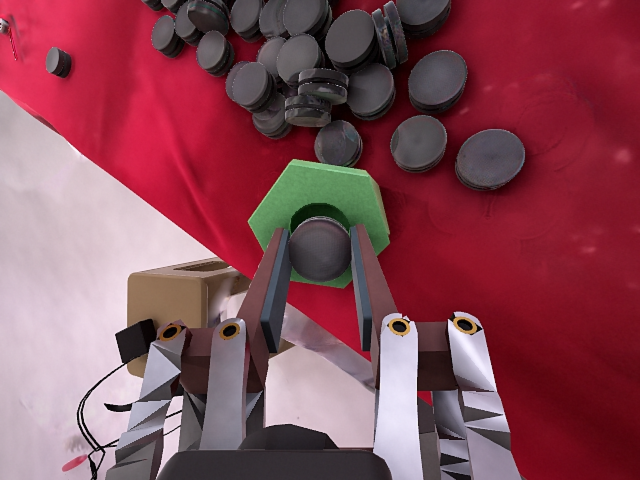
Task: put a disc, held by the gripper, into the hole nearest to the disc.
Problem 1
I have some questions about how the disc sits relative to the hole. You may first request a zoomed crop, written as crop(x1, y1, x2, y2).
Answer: crop(250, 170, 400, 320)
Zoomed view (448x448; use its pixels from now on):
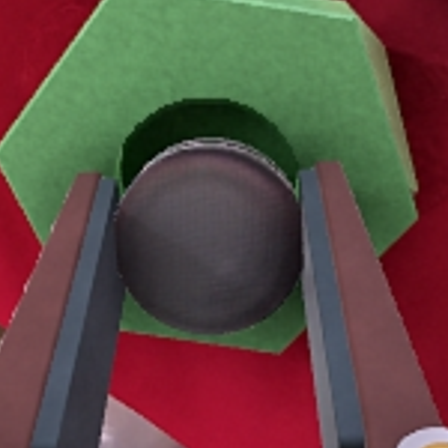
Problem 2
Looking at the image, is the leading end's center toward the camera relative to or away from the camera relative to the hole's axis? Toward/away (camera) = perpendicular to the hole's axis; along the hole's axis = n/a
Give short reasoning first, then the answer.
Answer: Leading end at (211, 226), hole at (206, 187)
Gap along the axis ≈ 6.8 mm
Pushed straight in, it lands at (213, 211)
Its miss has a component of 23.2 px away from the camera
Scale that way ≈ 4.76 px/mm
Offset = 23.2 / 4.76 = 4.9 mm
So: Away
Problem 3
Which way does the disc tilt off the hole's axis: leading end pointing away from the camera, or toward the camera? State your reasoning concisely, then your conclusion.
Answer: Leading end at (211, 226)
10 mm back along its center line: (209, 239)
If it were straight, that would be at (209, 252)
The difference has a component of 11.5 px toward the camera
At about 5.13 px/mm, that's 11.5 / 5.13 = 2.2 mm
Its rear end leans asin(2.2 / 10) = 13° that way, so its leading end points away from the camera
So: Away
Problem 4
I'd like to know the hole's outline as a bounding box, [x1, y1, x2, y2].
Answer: [114, 97, 299, 268]
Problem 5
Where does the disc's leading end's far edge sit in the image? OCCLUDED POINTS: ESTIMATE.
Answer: (202, 311)
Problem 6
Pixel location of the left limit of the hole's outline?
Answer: (114, 177)
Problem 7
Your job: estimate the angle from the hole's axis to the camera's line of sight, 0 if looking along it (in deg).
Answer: 23°
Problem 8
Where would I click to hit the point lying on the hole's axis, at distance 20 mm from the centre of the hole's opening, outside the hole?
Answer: (201, 234)
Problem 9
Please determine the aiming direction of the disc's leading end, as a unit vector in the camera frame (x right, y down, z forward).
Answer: [0.04, -0.21, 0.98]
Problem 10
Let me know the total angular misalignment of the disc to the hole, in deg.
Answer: 13°
